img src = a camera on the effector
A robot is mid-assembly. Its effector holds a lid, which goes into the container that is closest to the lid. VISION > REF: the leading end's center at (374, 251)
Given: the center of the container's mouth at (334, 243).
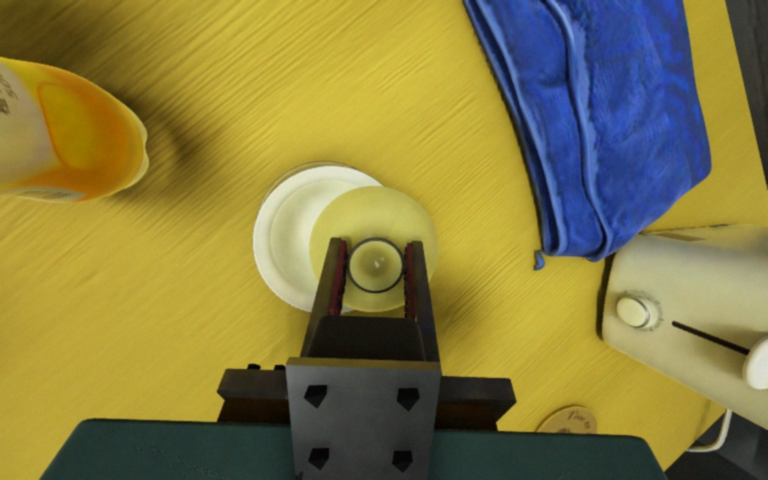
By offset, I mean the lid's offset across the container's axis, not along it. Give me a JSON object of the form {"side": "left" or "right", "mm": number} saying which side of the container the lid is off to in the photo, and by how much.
{"side": "right", "mm": 21.8}

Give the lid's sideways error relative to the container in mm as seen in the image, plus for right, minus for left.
+21.8 mm

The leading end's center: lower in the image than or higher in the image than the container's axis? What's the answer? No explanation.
lower

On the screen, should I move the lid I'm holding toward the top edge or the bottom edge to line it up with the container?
top
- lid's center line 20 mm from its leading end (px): (375, 260)
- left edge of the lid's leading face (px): (309, 252)
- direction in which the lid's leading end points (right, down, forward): [-0.05, -0.20, 0.98]

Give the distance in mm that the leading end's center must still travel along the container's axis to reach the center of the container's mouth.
Hard to tell from nearly end-on: probably 3 to 22 mm. A side view would settle it.
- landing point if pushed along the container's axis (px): (371, 247)
